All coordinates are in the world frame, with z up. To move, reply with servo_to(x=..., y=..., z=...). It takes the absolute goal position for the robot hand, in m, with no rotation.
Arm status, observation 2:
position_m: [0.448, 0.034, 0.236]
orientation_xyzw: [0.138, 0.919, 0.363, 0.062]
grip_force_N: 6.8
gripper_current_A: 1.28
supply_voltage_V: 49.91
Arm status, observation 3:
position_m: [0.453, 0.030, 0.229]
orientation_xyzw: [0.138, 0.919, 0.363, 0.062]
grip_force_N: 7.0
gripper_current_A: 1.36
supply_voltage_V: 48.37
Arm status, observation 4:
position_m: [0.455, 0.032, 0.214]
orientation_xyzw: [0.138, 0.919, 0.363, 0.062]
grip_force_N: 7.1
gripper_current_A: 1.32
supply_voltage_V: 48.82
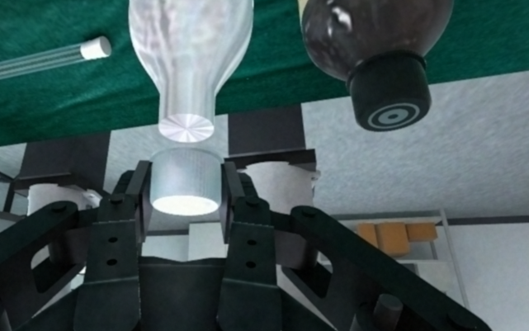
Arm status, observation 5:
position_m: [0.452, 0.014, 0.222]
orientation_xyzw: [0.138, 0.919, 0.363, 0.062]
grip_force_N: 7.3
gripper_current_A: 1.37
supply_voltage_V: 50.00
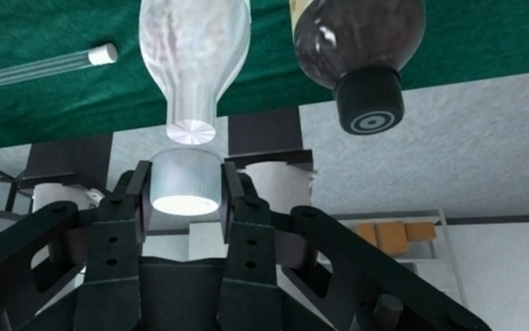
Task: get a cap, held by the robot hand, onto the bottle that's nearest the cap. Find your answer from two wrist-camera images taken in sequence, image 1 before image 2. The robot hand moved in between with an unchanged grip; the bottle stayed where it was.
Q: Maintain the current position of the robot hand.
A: servo_to(x=0.452, y=0.014, z=0.222)
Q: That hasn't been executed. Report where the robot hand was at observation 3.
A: [0.453, 0.030, 0.229]
